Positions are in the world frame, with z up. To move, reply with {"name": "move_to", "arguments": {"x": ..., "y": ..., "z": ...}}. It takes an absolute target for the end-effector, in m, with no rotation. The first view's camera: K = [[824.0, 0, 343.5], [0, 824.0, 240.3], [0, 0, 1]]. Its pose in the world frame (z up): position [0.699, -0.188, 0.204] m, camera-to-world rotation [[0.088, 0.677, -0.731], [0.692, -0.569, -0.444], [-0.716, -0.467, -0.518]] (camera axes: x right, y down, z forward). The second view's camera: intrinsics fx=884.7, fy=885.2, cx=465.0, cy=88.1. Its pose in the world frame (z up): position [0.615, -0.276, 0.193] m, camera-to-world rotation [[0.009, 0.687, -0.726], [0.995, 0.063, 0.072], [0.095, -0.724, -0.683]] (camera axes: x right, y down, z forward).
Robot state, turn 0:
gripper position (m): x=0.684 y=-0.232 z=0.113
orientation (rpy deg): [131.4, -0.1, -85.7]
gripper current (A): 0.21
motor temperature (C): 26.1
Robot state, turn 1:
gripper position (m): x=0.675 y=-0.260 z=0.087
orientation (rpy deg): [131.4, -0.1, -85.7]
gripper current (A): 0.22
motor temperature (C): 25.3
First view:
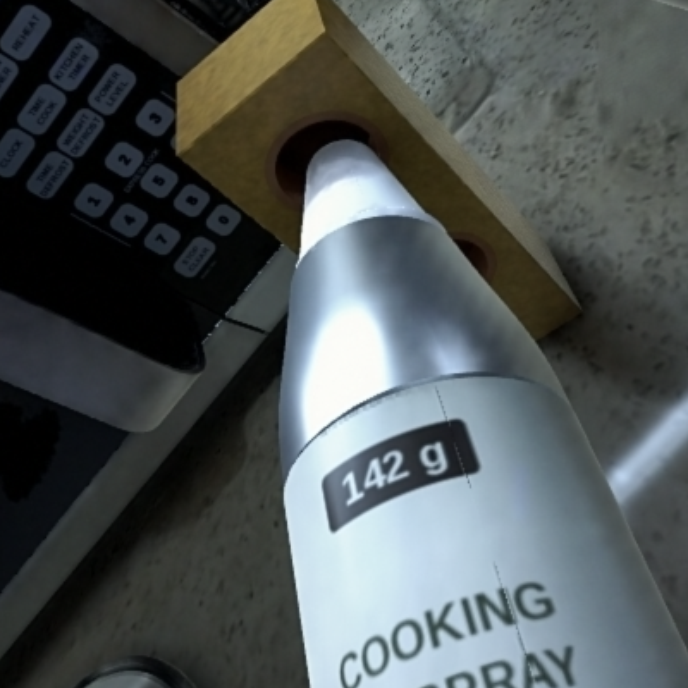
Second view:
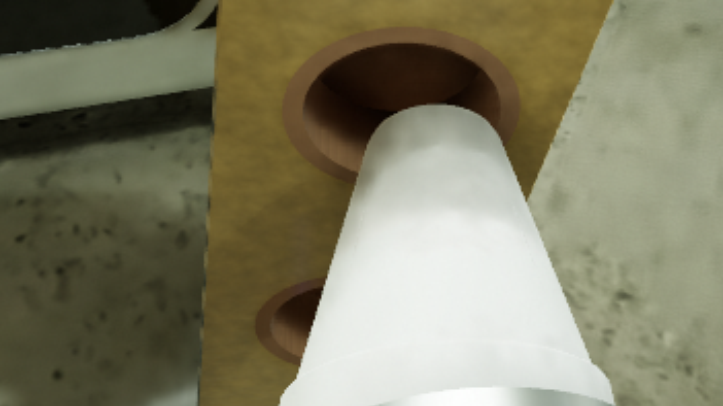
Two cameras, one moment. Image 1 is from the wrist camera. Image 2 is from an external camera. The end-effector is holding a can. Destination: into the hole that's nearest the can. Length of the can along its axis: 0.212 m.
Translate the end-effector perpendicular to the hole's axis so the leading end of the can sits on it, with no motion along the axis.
{"name": "move_to", "arguments": {"x": 0.675, "y": -0.264, "z": 0.087}}

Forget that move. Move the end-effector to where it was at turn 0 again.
{"name": "move_to", "arguments": {"x": 0.684, "y": -0.232, "z": 0.113}}

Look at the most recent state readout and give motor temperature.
25.3 C
